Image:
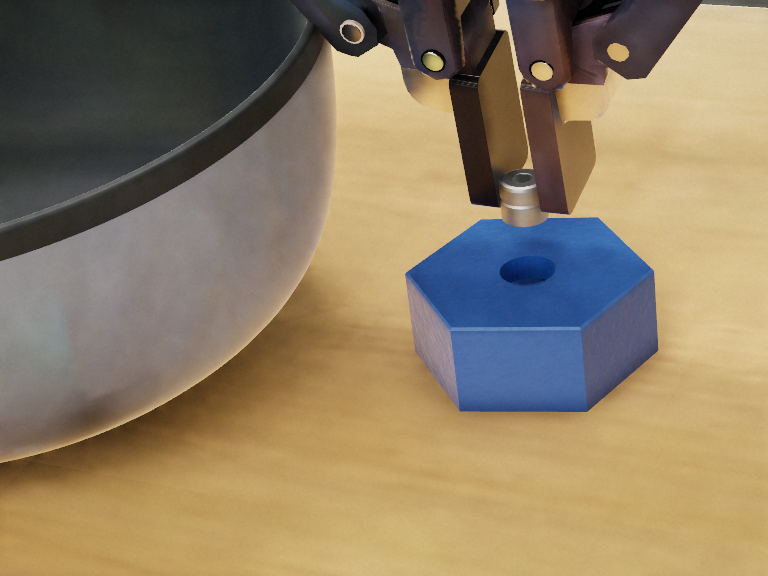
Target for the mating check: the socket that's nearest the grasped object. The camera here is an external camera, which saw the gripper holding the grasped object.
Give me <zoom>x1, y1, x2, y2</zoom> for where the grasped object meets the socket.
<zoom>440, 160, 620, 340</zoom>
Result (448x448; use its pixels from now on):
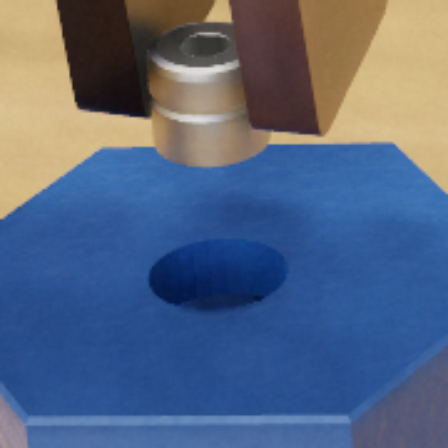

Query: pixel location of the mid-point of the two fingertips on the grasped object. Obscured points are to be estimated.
(237,57)

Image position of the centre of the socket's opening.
(218,274)

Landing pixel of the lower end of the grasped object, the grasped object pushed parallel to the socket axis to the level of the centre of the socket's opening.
(223,256)

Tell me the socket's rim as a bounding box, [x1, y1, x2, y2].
[148, 238, 288, 309]

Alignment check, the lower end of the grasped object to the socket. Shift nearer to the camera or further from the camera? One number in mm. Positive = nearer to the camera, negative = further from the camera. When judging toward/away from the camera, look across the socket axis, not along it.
3.3

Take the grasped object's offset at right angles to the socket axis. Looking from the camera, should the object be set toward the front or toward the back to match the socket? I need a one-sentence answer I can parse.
It should be set toward the front.

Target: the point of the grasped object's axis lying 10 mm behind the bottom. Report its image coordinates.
(205,45)

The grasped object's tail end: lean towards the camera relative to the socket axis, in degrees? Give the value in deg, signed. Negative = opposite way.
0

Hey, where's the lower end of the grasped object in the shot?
(212,140)

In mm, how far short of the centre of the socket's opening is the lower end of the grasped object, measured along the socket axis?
12.5 mm

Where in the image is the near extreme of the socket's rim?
(221,309)

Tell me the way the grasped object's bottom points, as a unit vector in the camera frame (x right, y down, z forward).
[0.10, 0.86, 0.50]
